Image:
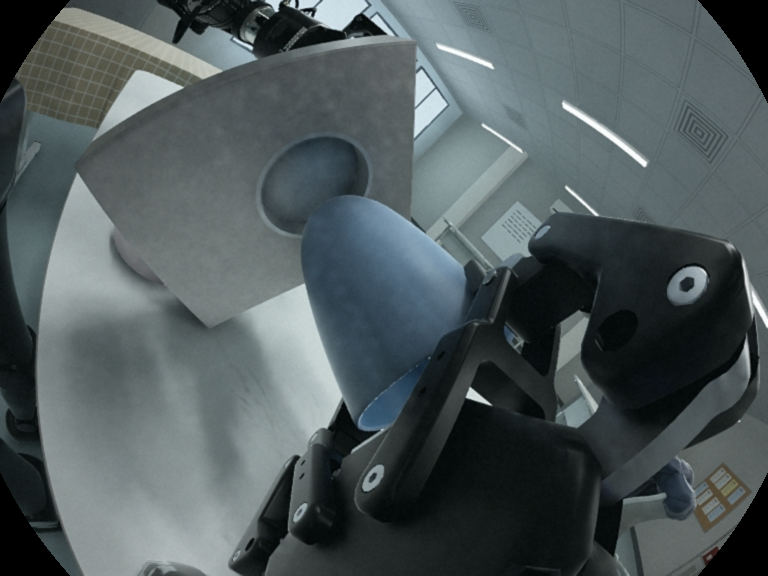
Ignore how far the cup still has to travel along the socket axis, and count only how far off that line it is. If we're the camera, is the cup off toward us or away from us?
away from us

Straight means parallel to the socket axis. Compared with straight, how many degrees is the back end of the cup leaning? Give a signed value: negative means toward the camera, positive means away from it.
-5.0°

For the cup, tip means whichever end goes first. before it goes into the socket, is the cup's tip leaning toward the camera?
no

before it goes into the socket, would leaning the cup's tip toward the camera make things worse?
no
